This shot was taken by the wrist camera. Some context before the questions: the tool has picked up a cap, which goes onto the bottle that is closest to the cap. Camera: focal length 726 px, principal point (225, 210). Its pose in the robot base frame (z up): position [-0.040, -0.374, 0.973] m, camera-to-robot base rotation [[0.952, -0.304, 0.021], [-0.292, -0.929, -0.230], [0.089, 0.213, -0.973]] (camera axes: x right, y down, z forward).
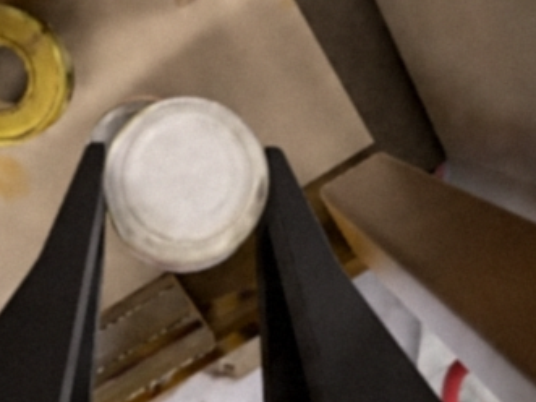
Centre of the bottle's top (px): (143, 168)
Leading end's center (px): (183, 192)
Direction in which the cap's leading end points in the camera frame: [-0.11, 0.18, 0.98]
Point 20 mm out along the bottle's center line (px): (141, 185)
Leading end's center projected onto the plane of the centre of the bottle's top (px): (182, 185)

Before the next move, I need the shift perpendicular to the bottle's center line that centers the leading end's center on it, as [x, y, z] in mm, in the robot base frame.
[-6.7, 6.0, 0.0]

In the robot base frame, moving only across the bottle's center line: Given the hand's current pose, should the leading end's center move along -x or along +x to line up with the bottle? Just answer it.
-x

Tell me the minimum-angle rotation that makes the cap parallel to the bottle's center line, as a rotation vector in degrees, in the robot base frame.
[21, -8, 0]

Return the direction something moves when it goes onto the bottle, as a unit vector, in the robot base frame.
[0.00, 0.00, -1.00]

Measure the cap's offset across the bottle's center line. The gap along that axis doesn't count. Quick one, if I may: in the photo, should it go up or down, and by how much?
Up, 4 mm

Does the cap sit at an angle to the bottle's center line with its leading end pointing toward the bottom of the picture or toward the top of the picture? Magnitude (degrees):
Down, 23°

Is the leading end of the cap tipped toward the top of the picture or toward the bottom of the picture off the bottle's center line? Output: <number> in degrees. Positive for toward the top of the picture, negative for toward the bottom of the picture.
-23
